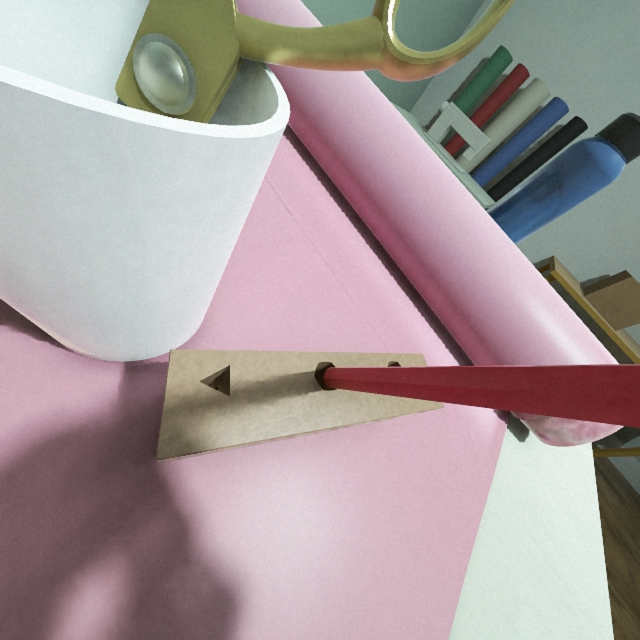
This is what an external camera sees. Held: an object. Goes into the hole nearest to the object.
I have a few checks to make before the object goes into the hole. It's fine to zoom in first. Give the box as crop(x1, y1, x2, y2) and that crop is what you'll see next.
crop(290, 330, 390, 430)
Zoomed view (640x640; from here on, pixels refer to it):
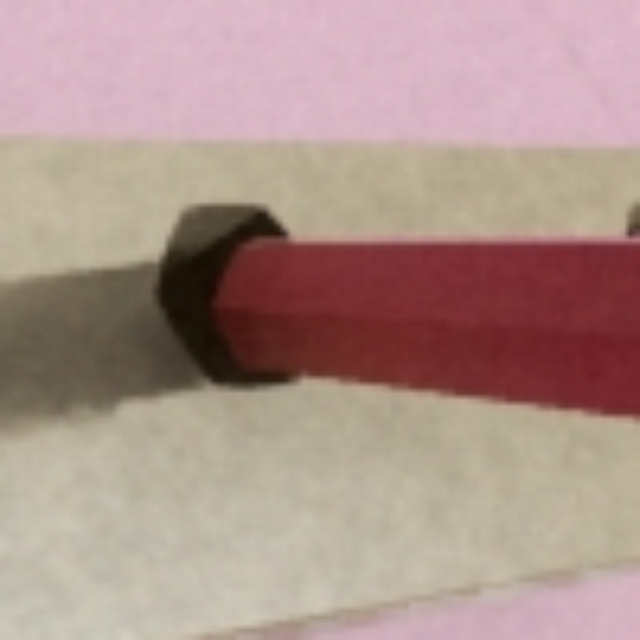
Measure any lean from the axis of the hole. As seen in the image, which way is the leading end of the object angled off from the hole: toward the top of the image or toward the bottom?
top
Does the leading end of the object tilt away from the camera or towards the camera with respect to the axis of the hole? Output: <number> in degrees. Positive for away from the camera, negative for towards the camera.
7.5
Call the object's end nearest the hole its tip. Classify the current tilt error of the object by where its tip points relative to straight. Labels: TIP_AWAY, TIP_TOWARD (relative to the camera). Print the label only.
TIP_AWAY
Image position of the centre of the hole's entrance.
x=241, y=293
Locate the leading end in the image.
x=271, y=304
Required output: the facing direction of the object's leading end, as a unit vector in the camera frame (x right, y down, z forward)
[-0.50, 0.18, 0.85]
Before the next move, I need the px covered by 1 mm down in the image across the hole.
16.0
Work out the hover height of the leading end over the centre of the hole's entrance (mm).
2.9 mm
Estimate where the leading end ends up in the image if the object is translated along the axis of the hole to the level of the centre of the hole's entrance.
x=247, y=317
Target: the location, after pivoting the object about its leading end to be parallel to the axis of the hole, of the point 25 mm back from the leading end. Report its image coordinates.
x=531, y=159
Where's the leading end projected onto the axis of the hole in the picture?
x=264, y=279
